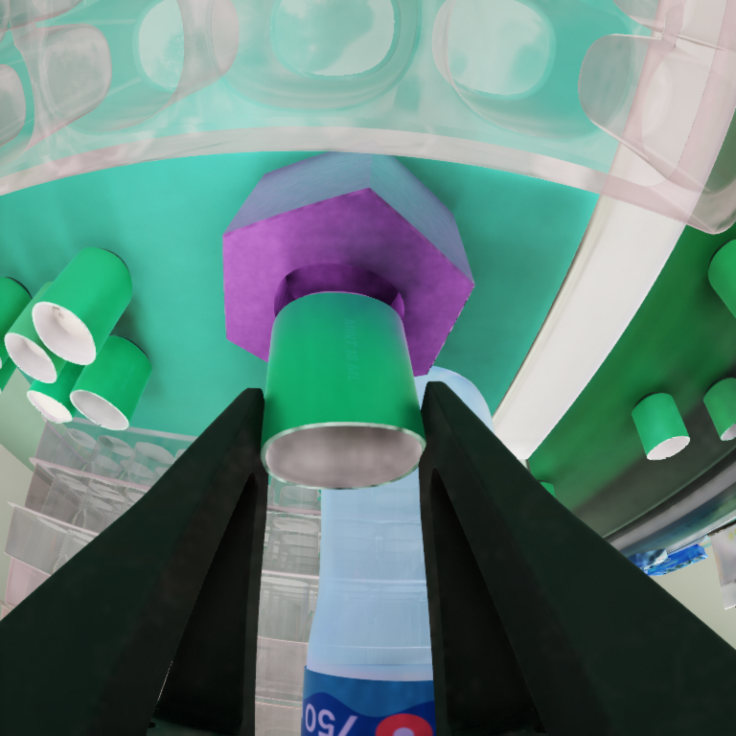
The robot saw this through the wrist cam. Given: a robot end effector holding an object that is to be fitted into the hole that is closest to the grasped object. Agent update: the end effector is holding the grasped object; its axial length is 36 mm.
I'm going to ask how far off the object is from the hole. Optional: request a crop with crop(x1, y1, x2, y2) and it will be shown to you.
crop(230, 180, 560, 510)
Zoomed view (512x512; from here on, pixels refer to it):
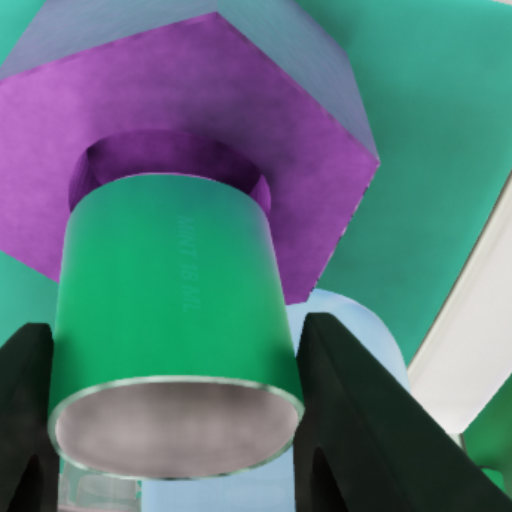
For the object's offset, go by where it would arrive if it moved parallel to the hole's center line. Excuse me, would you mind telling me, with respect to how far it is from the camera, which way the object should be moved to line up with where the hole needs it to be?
Nearer the camera
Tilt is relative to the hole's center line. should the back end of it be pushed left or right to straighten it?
left
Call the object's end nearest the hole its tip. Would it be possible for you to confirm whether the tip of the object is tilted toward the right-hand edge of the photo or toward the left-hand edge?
It is tilted toward the left-hand edge.
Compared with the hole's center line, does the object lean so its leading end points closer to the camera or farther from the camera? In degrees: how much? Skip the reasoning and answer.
0 degrees
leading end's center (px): (166, 227)
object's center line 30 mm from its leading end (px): (174, 398)
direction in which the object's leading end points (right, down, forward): [-0.08, -0.77, 0.63]
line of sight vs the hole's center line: 42 degrees
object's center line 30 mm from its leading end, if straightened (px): (145, 396)
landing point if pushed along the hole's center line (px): (167, 215)
